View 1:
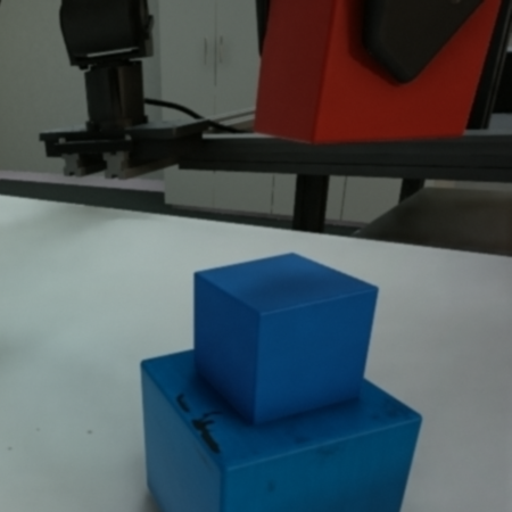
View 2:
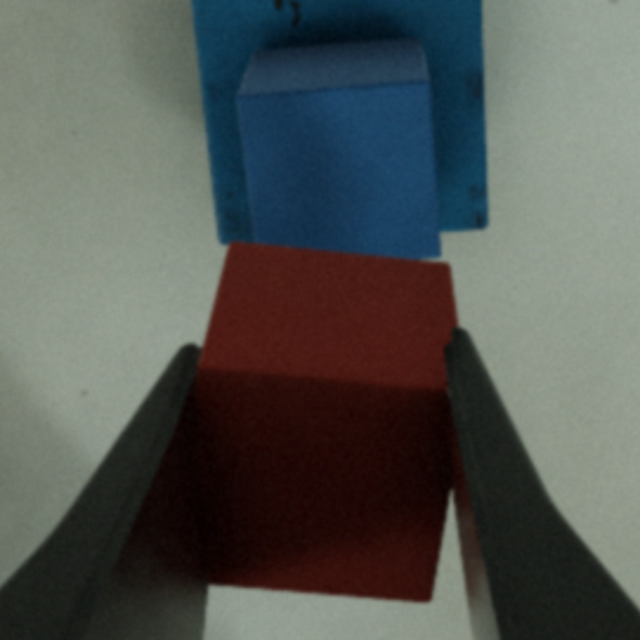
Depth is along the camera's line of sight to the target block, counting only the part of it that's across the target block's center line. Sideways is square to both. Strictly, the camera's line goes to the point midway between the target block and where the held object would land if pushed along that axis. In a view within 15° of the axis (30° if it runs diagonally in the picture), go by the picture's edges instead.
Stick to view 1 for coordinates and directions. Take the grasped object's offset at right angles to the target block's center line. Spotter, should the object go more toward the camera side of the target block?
Yes
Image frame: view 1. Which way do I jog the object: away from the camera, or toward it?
toward
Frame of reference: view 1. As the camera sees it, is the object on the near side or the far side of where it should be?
the far side
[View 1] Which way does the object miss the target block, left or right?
right
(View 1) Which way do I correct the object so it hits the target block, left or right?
left
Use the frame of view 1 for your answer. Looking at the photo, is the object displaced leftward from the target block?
No
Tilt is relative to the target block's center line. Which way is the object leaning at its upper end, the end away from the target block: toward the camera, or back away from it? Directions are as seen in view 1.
Back away from it
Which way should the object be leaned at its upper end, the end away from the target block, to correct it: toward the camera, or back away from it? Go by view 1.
Toward the camera
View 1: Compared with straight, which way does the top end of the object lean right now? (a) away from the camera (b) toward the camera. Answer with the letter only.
a
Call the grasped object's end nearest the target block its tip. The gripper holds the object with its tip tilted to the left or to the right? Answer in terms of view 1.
The tip is tilted to the left.
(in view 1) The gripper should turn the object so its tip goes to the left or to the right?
So the tip goes to the right.
